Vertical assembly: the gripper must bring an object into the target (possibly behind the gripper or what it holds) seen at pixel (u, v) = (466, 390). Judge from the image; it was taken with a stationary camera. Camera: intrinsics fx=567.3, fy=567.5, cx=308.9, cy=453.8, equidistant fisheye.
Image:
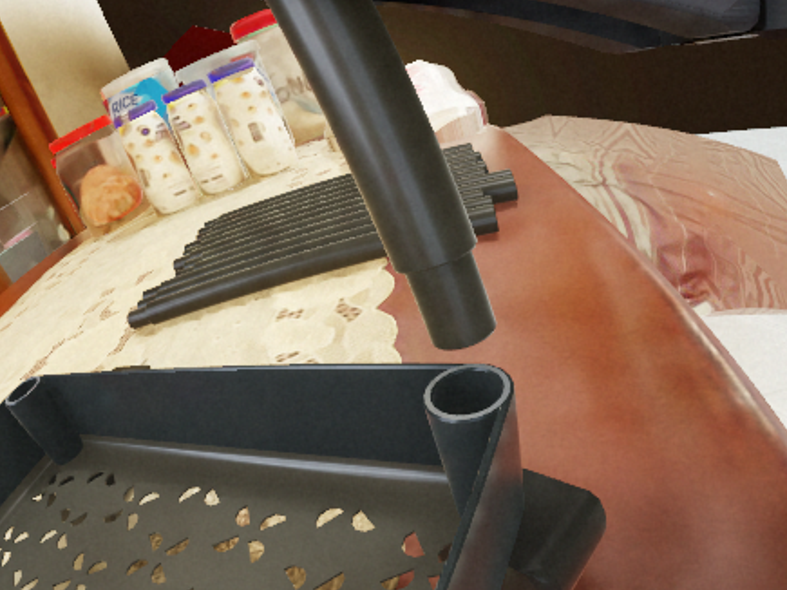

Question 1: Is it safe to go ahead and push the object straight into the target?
No. Tilt the object's tail end 6° right and 10° to the near side, pivoting on its bottom. Shift the object 2.1 mm left and 8.6 mm to the near side. Then slide it straight in.
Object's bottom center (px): [465, 335]
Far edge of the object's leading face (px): [462, 322]
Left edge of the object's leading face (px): [433, 345]
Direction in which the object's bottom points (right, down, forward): [0.42, 0.79, 0.45]
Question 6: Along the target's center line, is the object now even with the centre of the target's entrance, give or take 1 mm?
No
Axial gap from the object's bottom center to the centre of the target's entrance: 7.0 mm
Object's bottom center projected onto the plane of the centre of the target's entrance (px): [471, 363]
